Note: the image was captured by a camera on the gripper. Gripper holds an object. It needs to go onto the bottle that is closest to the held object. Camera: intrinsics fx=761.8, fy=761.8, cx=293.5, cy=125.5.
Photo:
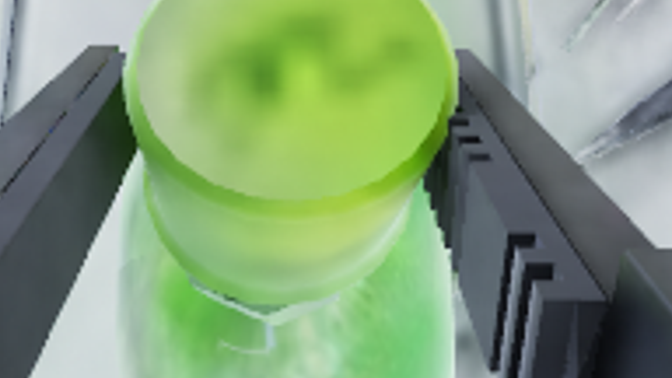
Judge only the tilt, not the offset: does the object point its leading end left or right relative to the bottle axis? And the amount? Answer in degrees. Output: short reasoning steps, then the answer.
Leading end at (279, 175)
30 mm back along its center line: (275, 60)
If it were straight, that would be at (266, 107)
The difference has a component of 8.2 px right
At about 9.72 px/mm, that's 8.2 / 9.72 = 0.8 mm
Its tail end leans asin(0.8 / 30) = 2° that way, so its leading end points left
Final answer: Left, 2°
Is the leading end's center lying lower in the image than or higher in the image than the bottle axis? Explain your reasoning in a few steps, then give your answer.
Leading end at (279, 175), bottle at (267, 208)
Gap along the axis ≈ 8.0 mm
Pushed straight on, it lands at (281, 187)
Its miss has a component of 20.1 px toward the top of the picture
Scale that way ≈ 6.62 px/mm
Offset = 20.1 / 6.62 = 3.0 mm
Final answer: Higher
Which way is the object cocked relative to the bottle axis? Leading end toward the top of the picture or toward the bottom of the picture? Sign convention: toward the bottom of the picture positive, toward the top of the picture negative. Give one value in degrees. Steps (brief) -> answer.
Leading end at (279, 175)
30 mm back along its center line: (275, 60)
If it were straight, that would be at (266, 107)
The difference has a component of 48.4 px toward the top of the picture
At about 9.14 px/mm, that's 48.4 / 9.14 = 5.3 mm
Its tail end leans asin(5.3 / 30) = 10° that way, so its leading end points toward the bottom of the picture
Final answer: 10
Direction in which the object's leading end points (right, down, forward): [-0.01, 0.46, 0.89]
